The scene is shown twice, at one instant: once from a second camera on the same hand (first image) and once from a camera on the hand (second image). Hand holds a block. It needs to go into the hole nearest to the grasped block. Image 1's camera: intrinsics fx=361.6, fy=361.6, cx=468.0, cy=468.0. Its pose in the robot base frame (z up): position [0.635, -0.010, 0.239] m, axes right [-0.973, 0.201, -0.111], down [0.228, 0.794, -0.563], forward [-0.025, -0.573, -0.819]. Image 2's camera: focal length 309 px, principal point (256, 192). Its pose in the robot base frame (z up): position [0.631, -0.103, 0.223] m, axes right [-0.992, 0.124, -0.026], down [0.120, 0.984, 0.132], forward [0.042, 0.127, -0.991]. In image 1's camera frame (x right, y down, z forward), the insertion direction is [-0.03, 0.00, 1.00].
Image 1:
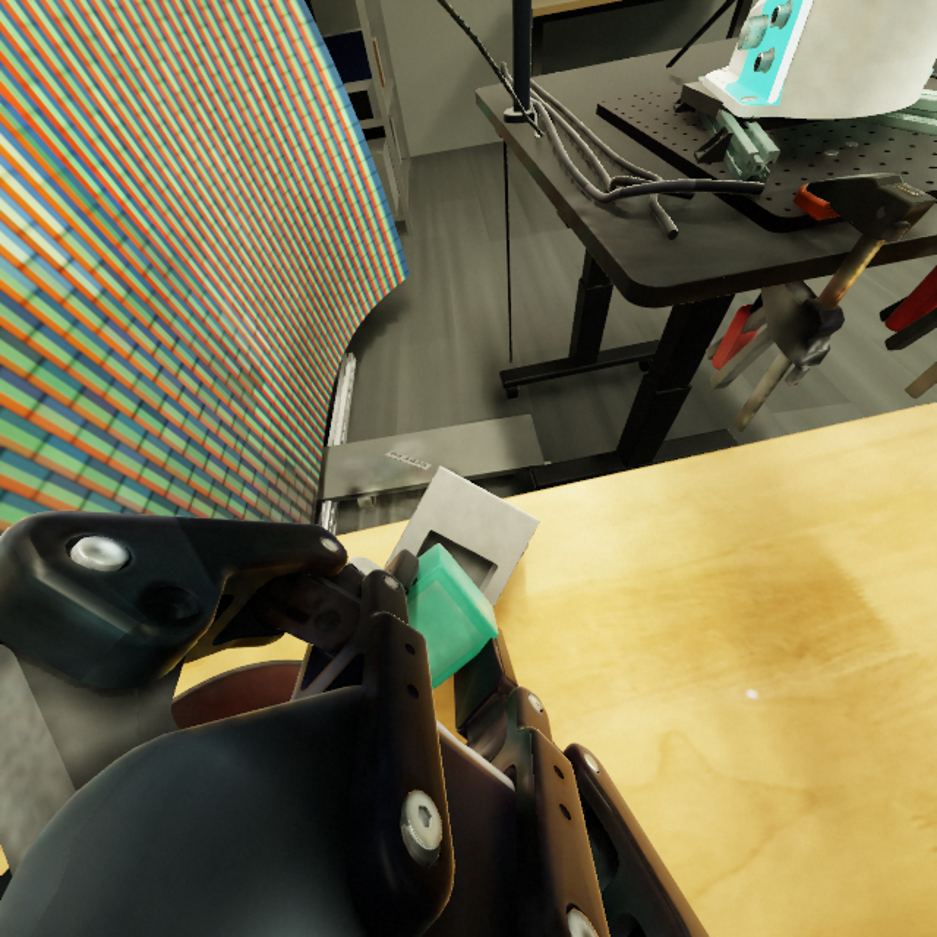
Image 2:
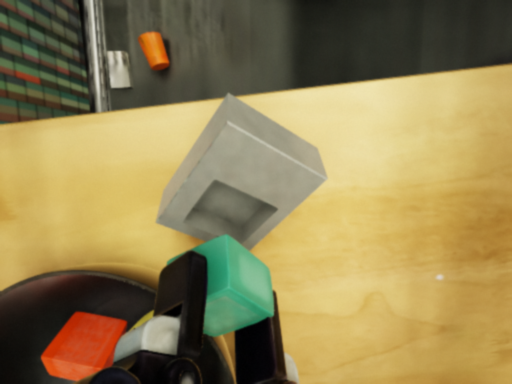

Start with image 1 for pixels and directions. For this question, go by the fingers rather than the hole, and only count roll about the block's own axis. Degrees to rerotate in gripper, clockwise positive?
-10.3°
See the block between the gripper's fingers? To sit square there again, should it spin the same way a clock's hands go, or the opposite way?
It should spin the opposite way to a clock's hands, by 10.3°.
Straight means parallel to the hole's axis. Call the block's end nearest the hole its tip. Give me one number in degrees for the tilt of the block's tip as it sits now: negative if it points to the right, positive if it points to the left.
+1.9°
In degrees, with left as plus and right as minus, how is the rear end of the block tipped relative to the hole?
-1.9°
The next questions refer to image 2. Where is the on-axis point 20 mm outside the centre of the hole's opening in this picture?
(228, 245)
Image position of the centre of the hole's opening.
(229, 215)
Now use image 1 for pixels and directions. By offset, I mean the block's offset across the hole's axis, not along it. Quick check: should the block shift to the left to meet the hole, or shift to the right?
It should shift to the right.
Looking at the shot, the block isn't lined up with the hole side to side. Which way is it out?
Left
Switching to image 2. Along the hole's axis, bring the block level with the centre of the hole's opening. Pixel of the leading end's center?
(221, 212)
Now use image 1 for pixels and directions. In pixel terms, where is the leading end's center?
(434, 598)
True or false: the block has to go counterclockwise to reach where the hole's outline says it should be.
True.
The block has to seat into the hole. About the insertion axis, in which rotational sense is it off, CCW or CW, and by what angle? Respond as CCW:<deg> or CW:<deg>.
CW:23.4
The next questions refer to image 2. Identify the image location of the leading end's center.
(219, 263)
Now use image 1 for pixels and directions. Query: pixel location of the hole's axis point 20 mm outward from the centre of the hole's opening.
(445, 592)
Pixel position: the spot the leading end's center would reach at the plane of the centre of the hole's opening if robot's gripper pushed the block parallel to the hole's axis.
(438, 575)
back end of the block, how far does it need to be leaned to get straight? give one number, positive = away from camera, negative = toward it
-2.6°
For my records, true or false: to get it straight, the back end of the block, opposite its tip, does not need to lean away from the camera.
True
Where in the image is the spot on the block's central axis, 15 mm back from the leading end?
(432, 615)
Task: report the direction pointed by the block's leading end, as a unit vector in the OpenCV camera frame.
[-0.05, -0.05, 1.00]
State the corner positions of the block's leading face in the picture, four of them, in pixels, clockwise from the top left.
(375, 591), (440, 540), (492, 605), (429, 656)
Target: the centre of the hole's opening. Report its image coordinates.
(447, 579)
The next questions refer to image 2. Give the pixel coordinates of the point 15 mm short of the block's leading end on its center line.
(219, 295)
